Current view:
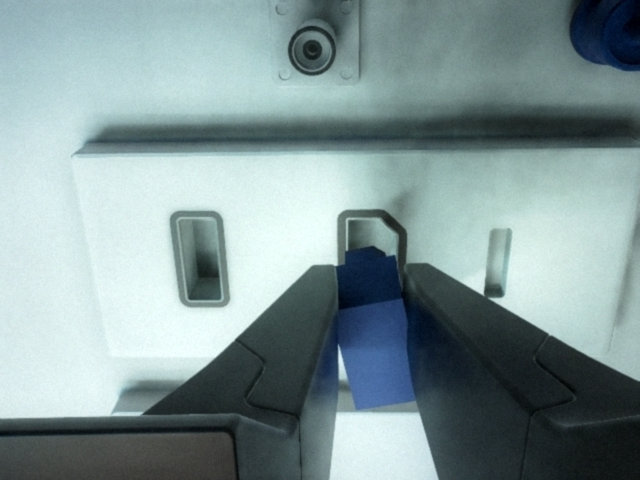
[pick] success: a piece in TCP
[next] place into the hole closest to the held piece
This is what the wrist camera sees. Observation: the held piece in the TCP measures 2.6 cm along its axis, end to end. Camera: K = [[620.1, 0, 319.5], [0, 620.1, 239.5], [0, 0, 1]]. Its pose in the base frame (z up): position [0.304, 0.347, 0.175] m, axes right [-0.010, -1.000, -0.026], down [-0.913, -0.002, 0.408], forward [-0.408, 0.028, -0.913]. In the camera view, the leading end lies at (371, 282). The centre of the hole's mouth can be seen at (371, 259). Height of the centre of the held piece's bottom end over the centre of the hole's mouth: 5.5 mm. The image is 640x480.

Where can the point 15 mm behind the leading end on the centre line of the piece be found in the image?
(375, 321)

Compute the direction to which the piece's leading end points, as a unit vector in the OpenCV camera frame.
[0.04, -0.42, 0.91]

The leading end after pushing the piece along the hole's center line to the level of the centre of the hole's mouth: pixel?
(370, 270)

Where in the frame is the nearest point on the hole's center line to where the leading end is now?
(373, 271)

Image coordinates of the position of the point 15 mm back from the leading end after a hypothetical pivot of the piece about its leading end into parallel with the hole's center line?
(376, 320)

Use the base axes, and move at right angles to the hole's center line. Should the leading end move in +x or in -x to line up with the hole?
+x

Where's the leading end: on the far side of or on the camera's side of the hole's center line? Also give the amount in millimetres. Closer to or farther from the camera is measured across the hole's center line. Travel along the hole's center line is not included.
3 mm to the far side

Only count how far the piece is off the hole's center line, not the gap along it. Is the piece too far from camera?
Yes

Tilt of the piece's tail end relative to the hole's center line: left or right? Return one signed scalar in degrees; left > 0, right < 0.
+0.6

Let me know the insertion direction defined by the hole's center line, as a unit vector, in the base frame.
[0.00, 0.00, -1.00]

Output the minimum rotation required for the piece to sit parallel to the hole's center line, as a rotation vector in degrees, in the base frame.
[1, 1, 0]

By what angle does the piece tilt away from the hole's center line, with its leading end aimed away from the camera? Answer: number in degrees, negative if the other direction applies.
-0.9
